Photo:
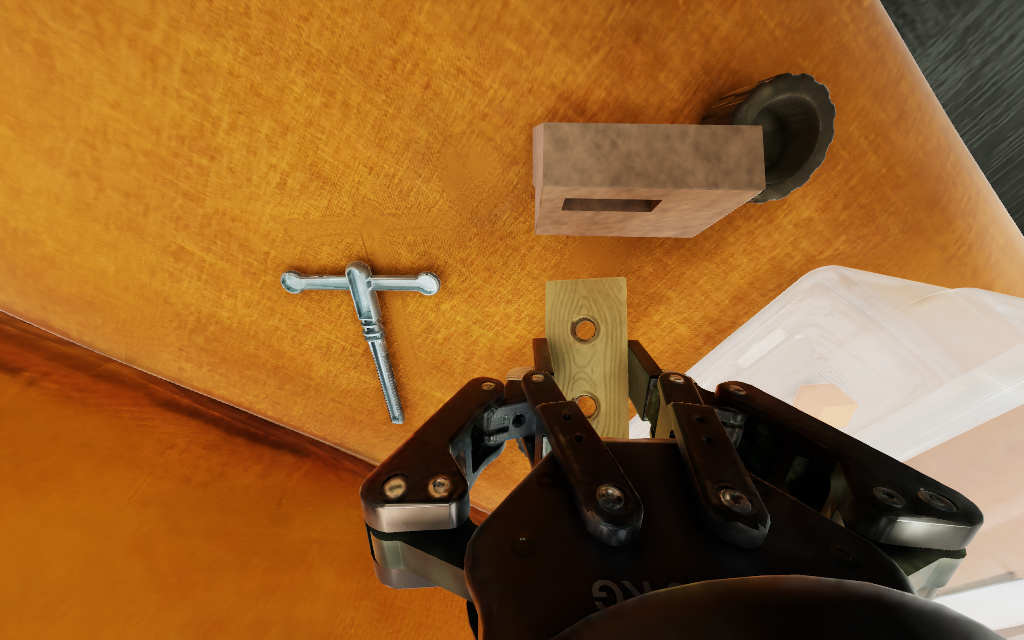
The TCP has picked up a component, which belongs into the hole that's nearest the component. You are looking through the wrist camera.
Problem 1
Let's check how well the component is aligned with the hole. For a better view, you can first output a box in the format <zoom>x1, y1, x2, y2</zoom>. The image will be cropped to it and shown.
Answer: <zoom>480, 160, 820, 500</zoom>
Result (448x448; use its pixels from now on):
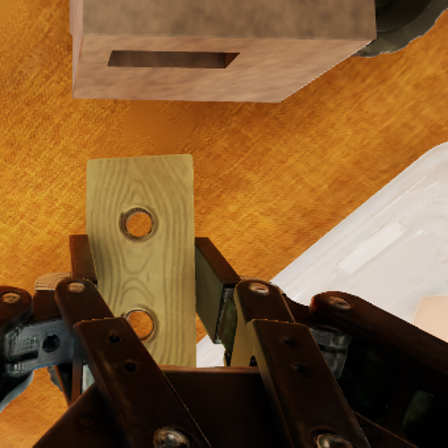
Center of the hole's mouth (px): [170, 59]
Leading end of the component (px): [139, 159]
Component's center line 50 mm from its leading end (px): [139, 291]
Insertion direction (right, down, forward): [0.02, -0.99, 0.10]
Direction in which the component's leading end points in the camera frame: [0.02, -0.99, 0.12]
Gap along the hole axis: 28 mm
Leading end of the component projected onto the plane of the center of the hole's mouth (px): [139, 88]
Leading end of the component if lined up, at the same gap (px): [171, 142]
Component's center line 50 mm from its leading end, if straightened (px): [138, 291]

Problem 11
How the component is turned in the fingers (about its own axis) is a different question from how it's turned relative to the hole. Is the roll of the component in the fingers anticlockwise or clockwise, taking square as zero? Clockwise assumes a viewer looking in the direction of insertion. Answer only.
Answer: Anticlockwise

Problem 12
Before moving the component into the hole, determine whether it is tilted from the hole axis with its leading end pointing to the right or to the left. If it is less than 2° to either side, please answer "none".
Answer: none

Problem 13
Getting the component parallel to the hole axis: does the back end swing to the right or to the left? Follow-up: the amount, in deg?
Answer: 0°

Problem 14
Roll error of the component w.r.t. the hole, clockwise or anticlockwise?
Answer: Anticlockwise

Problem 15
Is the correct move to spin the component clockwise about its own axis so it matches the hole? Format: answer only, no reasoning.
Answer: Yes

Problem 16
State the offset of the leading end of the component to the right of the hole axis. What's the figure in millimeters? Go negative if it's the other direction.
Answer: -11

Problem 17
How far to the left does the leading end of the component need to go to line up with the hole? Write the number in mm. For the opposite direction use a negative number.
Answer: -11

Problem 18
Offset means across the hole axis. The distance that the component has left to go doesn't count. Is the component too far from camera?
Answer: Yes
